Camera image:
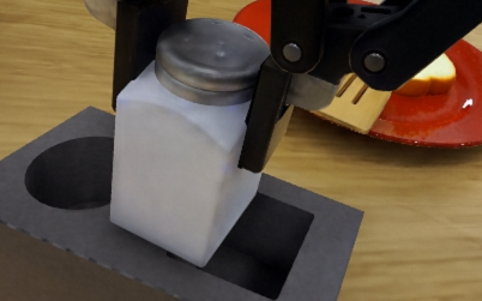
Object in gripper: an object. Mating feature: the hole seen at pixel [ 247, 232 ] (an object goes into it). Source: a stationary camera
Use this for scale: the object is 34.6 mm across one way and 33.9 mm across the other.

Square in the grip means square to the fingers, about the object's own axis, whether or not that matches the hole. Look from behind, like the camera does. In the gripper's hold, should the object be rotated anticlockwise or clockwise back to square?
It should be rotated anticlockwise by 2 degrees.
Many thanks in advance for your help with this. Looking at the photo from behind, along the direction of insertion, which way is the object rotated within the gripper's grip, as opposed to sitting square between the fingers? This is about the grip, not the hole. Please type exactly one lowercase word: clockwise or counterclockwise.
clockwise
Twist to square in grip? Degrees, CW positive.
-2°
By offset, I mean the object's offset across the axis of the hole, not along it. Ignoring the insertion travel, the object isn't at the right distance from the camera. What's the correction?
Bring it closer to the camera.
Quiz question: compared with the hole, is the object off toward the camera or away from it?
Away from it
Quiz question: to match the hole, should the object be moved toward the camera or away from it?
Toward it
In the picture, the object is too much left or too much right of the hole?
Too much left
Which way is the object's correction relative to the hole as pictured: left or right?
Right
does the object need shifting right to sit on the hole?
yes
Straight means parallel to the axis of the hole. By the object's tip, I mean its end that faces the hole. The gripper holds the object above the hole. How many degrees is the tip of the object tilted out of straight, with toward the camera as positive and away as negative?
-4°
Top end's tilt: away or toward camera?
toward
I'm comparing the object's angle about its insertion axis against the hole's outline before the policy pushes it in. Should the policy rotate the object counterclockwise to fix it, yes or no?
Yes.
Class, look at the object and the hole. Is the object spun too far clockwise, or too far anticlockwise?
clockwise
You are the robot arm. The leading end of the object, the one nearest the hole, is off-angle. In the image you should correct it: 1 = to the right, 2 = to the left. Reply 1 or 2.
1
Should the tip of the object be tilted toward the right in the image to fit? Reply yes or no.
yes
